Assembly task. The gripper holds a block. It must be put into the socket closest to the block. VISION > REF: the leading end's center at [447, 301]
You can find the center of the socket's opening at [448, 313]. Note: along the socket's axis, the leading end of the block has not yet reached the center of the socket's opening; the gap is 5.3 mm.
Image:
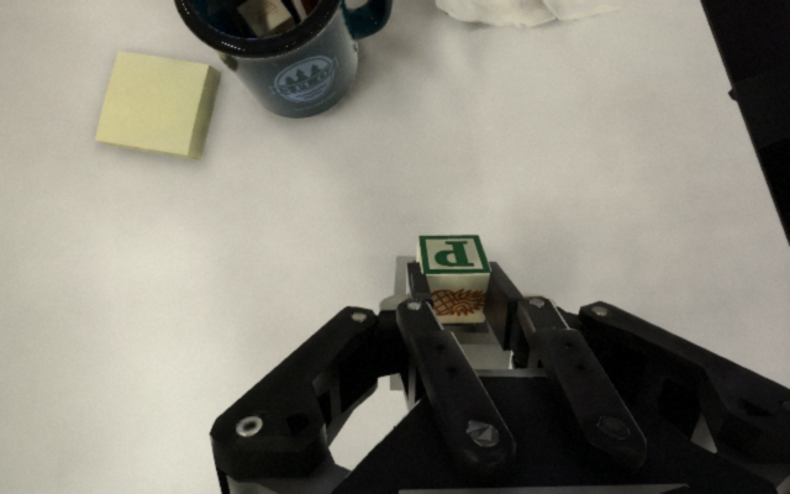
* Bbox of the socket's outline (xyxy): [413, 296, 489, 333]
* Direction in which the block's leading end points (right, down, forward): [0.00, 0.81, 0.58]
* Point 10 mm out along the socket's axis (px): [449, 294]
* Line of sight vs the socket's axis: 60°
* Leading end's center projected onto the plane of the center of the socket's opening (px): [447, 311]

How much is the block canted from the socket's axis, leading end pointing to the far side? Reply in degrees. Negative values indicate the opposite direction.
15

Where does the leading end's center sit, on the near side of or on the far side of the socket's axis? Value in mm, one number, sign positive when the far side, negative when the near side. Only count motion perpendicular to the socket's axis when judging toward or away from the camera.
2

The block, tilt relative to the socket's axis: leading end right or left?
Left

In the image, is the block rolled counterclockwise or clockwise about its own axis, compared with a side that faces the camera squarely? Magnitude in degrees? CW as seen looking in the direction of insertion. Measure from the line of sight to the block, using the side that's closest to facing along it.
12° counterclockwise
